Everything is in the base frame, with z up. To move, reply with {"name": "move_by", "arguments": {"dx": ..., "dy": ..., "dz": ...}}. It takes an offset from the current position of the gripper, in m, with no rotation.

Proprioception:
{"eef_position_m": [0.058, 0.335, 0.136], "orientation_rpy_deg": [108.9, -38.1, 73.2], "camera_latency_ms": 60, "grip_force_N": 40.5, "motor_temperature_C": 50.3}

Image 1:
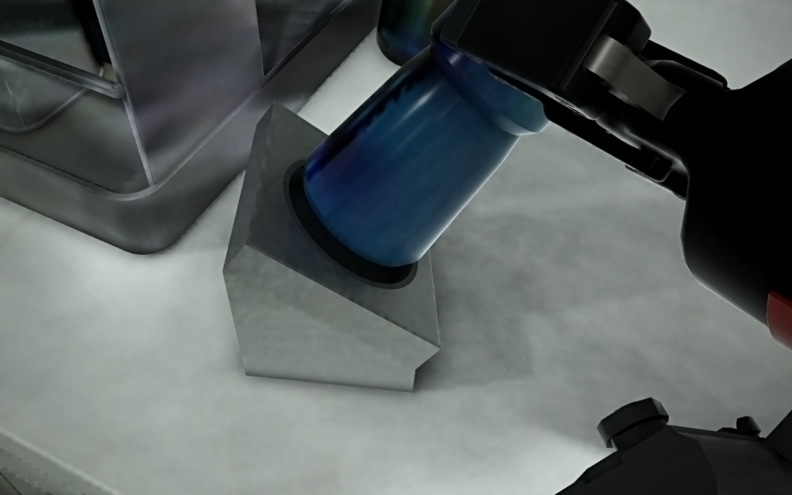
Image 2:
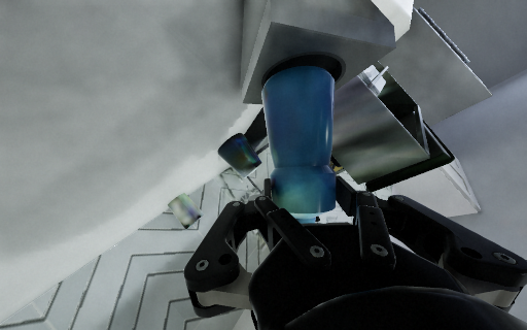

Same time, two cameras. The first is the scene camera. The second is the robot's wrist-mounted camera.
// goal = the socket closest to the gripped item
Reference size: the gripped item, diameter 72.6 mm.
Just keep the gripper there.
{"name": "move_by", "arguments": {"dx": 0.000, "dy": 0.000, "dz": 0.000}}
